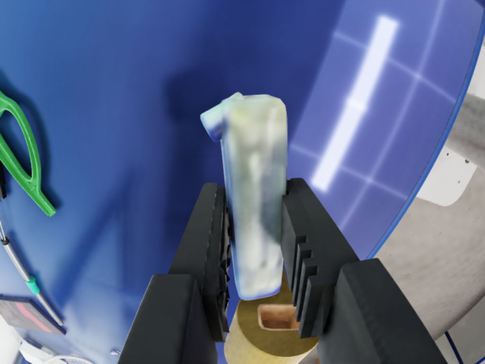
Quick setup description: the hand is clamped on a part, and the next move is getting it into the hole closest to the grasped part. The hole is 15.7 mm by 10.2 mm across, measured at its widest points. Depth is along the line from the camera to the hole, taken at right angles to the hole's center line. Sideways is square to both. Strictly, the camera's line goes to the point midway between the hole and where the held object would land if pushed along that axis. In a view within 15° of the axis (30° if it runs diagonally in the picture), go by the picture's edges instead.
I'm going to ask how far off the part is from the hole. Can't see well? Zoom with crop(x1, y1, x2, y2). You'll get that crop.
crop(150, 104, 410, 364)
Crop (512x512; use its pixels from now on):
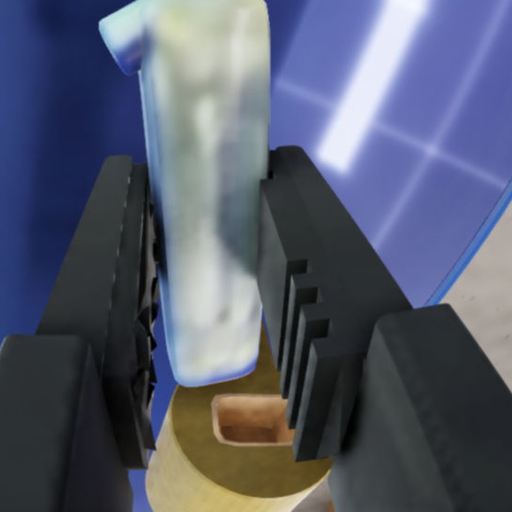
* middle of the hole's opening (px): (259, 419)
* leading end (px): (212, 368)
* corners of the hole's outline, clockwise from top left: (215, 395), (293, 397), (303, 441), (220, 442)
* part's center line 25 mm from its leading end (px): (208, 256)
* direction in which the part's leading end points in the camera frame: [0.06, 0.90, 0.44]

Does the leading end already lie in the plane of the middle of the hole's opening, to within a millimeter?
no
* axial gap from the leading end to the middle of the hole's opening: 8.7 mm
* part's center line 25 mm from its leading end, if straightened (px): (254, 262)
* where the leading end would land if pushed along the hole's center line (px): (201, 395)

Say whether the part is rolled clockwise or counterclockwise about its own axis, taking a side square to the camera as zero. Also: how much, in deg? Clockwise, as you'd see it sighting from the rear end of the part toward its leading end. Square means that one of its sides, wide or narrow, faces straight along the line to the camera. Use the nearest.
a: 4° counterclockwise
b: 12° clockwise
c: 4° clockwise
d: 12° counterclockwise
d

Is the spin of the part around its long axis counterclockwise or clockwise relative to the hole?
counterclockwise

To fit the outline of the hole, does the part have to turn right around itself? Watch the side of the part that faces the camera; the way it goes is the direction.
no

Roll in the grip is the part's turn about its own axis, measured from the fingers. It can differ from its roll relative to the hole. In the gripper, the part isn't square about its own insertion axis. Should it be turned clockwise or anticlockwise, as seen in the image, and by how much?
clockwise, 9°

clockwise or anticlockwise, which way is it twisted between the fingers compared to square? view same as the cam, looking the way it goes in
anticlockwise

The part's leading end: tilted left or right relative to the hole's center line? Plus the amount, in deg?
right, 14°

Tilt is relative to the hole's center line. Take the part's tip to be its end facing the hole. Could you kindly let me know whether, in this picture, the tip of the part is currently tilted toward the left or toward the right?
The tip is tilted toward the right.
